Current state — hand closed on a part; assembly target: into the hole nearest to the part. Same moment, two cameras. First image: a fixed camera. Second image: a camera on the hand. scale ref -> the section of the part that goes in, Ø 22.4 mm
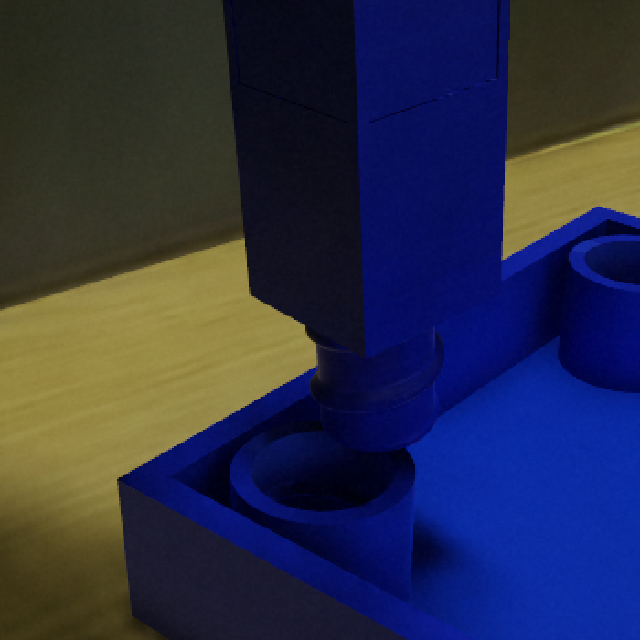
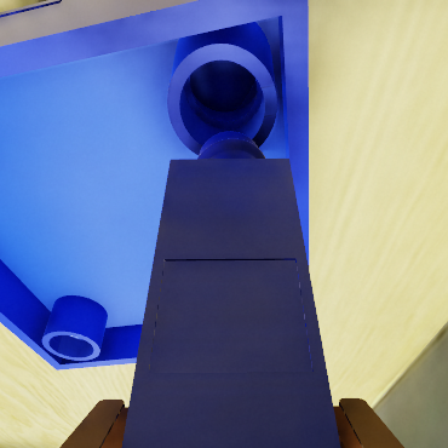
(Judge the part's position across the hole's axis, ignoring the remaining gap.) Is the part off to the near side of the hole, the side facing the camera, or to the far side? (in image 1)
far
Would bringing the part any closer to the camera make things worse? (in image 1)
No
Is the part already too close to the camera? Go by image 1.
No
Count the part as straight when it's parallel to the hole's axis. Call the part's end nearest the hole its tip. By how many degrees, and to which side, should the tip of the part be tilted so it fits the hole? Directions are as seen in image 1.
3° to the left
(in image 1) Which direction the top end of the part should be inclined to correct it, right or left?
It should be inclined to the right.
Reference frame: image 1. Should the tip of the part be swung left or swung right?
It should be swung left.
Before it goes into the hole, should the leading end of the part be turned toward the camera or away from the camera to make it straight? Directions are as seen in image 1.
toward
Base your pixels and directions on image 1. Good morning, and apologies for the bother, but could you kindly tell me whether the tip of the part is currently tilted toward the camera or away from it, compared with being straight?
Away
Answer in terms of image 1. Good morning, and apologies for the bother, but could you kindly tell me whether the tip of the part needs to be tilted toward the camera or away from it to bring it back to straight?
Toward
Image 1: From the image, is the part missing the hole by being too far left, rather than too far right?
No
